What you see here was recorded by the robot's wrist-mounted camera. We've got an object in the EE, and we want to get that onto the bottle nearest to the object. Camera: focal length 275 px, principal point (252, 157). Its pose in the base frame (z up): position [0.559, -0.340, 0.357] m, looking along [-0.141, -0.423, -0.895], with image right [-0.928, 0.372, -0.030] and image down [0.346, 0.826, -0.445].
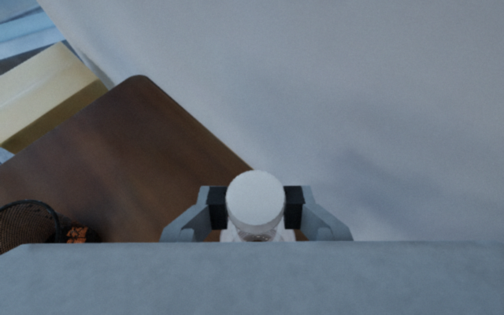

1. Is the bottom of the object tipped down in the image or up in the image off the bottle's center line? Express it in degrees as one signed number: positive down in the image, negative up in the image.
1.1
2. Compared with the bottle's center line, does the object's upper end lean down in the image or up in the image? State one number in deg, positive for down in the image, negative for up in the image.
-1.1
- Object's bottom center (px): (255, 207)
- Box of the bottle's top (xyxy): [231, 202, 281, 253]
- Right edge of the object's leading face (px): (283, 207)
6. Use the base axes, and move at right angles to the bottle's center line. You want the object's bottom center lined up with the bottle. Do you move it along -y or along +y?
+y
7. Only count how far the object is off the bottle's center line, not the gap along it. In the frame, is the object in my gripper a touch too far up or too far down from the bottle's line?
up
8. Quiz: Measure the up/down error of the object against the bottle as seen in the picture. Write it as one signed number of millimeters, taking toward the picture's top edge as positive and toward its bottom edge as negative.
+4.4 mm
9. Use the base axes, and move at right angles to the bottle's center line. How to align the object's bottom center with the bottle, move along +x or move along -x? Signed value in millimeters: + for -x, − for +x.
-1.6
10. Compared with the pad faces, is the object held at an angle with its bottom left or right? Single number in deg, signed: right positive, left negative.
-0.3
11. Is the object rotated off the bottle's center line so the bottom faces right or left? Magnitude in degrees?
Left, 0.9 degrees
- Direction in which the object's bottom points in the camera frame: [0.01, 0.46, 0.89]
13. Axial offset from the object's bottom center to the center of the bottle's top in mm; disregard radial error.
Unclear from nearly end-on: roughly 13 to 33 mm. A side view would settle it.
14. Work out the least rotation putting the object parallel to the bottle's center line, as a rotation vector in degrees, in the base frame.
[-1, 1, 0]
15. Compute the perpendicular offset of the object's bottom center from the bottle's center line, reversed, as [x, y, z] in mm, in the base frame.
[1.6, 4.1, 0.0]
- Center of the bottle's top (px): (256, 226)
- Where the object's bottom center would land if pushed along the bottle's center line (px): (256, 220)
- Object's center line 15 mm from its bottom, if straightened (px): (255, 198)
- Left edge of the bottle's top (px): (231, 227)
